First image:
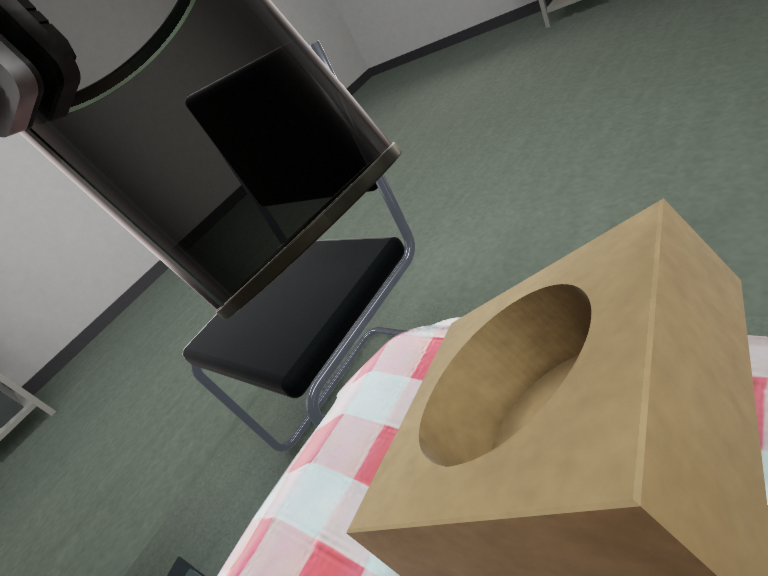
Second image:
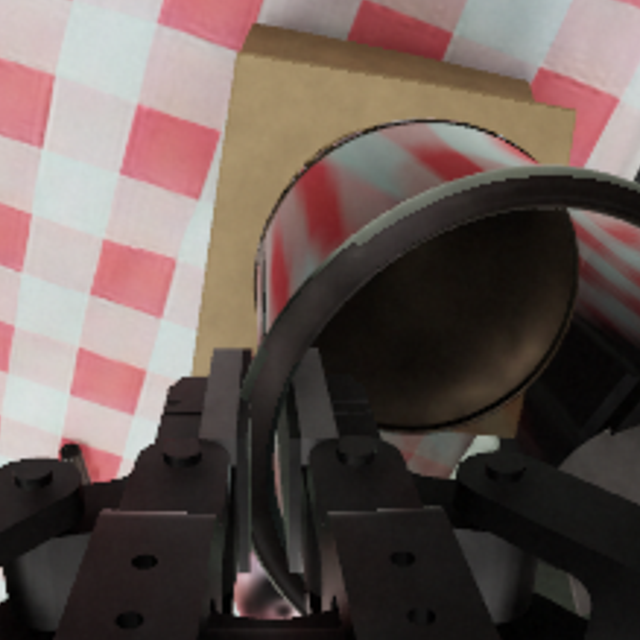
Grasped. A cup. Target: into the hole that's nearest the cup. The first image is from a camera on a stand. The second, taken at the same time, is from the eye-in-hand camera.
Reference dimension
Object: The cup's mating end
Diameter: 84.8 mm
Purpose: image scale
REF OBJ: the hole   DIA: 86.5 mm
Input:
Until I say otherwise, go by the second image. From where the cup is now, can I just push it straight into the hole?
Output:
Not yet. Swing the cup's tail end 7 deg up in the image, pivoting on its leading end. Move the cup 7.9 mm right and 4.7 mm down in the image. Then push it straight in.
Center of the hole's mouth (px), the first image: (495, 368)
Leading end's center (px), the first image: (313, 234)
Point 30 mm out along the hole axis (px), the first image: (439, 317)
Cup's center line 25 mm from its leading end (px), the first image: (261, 181)
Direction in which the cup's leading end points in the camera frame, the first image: [0.67, 0.71, 0.22]
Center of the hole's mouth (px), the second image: (392, 248)
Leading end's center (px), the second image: (420, 280)
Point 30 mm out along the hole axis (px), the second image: (408, 262)
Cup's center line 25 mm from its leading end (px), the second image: (440, 312)
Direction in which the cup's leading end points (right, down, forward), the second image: [-0.02, -0.26, 0.97]
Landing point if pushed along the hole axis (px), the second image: (370, 234)
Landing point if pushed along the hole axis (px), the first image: (483, 387)
